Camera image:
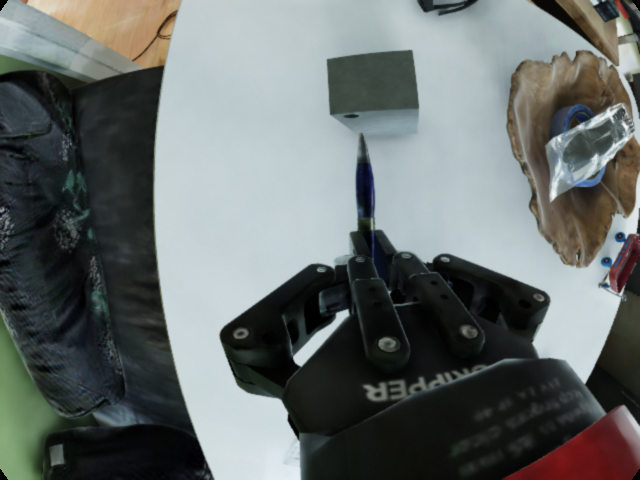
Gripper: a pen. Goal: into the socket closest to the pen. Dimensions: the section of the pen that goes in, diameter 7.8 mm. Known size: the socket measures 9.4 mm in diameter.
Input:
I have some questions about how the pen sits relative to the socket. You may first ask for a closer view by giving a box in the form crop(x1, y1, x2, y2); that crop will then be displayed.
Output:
crop(320, 100, 420, 200)
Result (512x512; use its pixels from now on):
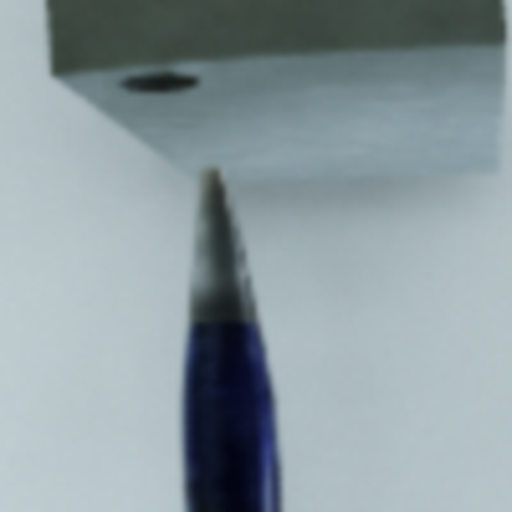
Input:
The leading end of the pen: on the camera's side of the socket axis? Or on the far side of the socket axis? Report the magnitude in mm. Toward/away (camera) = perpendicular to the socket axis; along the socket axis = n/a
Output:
Can't tell exactly from this view: somewhere between 5 mm to the camera's side and 7 mm to the far side. A closer look or another angle would help.
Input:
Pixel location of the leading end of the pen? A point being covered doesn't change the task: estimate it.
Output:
[212, 168]
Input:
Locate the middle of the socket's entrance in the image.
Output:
[159, 83]
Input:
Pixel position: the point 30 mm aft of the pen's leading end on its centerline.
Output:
[228, 419]
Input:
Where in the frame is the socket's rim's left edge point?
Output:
[119, 84]
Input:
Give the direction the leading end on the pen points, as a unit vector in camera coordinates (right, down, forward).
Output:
[-0.06, -0.99, -0.15]
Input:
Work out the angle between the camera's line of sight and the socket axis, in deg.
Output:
76°
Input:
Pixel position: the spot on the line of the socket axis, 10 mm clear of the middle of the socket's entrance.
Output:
[164, 164]
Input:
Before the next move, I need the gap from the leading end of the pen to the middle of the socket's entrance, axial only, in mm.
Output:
10 mm
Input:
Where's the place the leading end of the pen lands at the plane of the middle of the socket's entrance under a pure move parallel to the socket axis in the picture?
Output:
[207, 84]
